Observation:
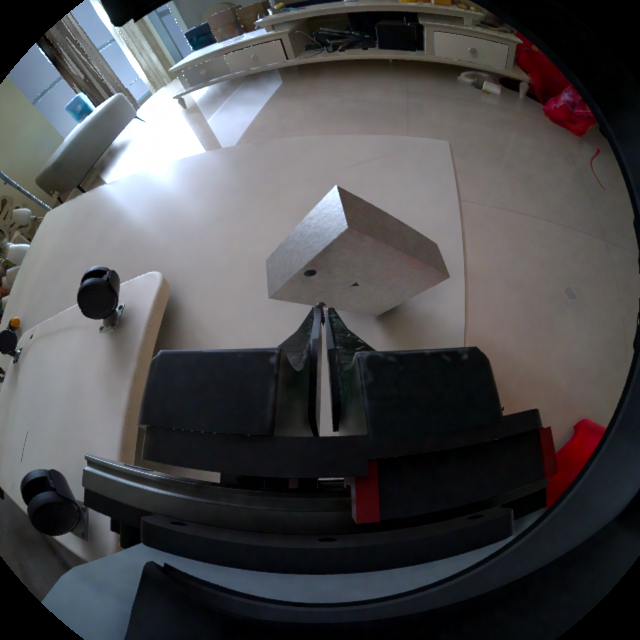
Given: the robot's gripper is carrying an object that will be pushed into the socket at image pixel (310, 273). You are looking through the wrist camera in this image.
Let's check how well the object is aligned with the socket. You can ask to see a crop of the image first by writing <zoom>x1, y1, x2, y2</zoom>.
<zoom>260, 240, 360, 340</zoom>
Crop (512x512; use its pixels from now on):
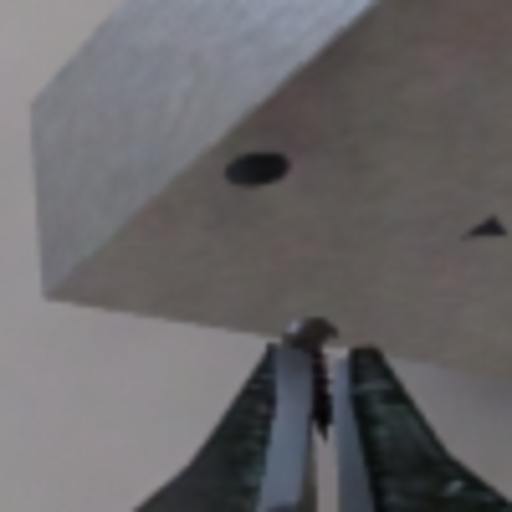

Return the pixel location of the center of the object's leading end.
(306, 322)

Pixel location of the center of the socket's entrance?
(257, 169)

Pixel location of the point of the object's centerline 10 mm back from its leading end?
(321, 415)

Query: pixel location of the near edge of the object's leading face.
(305, 316)

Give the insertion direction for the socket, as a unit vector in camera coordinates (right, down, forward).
[-0.14, -0.92, 0.35]

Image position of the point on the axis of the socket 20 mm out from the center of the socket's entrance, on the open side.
(284, 347)

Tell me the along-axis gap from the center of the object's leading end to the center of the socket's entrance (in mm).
12.6

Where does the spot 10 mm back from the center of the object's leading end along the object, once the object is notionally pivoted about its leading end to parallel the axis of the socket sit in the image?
(320, 410)

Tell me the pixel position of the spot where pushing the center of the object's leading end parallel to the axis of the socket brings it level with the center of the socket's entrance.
(289, 218)

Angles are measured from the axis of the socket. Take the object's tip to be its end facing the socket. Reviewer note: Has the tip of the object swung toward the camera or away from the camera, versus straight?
The tip has swung 12° toward the camera.

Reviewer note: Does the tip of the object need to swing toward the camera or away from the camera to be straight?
The tip needs to swing 12° away from the camera.

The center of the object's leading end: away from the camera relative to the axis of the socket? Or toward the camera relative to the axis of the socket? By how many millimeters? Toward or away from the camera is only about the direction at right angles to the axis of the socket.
11.5 mm away

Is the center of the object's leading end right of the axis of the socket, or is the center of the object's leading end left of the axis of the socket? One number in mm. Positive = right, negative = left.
2.6

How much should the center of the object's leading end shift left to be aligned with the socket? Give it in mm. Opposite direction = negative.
2.6
